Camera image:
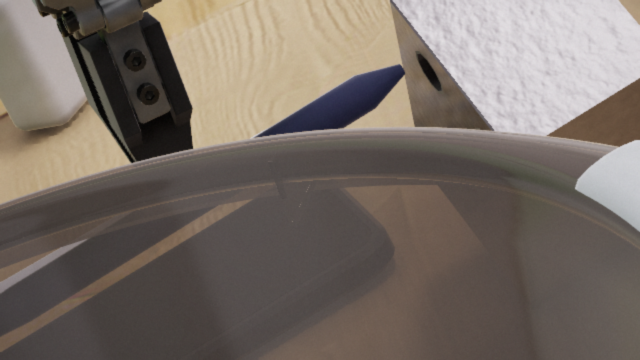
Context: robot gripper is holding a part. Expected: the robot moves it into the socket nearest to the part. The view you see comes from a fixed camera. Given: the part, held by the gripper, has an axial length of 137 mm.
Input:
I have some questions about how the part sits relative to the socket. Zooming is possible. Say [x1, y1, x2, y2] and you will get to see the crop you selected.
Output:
[280, 0, 480, 200]
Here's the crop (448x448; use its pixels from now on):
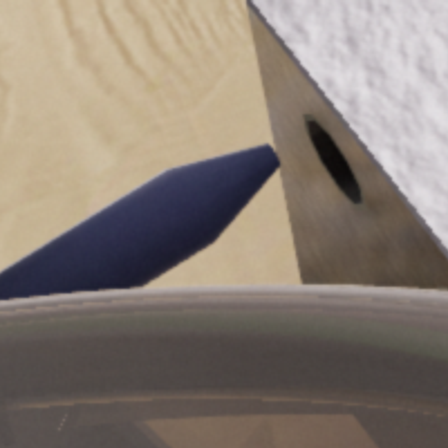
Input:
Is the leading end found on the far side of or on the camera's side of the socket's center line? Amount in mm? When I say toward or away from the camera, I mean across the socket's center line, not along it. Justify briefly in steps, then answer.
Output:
Leading end at (273, 154), socket at (334, 162)
Gap along the axis ≈ 6.7 mm
Pushed straight in, it lands at (318, 127)
Its miss has a component of 4.4 px towards the camera
Scale that way ≈ 1.71 px/mm
Offset = 4.4 / 1.71 = 2.6 mm
Answer: Camera's side, 2.6 mm
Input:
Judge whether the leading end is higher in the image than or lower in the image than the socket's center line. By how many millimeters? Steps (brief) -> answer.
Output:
Leading end at (273, 154), socket at (334, 162)
Gap along the axis ≈ 6.7 mm
Pushed straight in, it lands at (318, 127)
Its miss has a component of 38.6 px up in the image
Scale that way ≈ 7.98 px/mm
Offset = 38.6 / 7.98 = 4.8 mm
Answer: Higher, 4.8 mm
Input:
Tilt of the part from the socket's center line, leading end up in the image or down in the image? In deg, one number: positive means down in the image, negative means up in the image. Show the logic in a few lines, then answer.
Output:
Leading end at (273, 154)
20 mm back along its center line: (139, 237)
If it were straight, that would be at (138, 236)
The difference has a component of 1.1 px down in the image
At about 8.05 px/mm, that's 1.1 / 8.05 = 0.1 mm
Its rear end leans asin(0.1 / 20) = 0° that way
Answer: 0
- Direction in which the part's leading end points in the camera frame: [0.84, -0.52, 0.15]
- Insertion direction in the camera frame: [0.84, -0.51, 0.15]
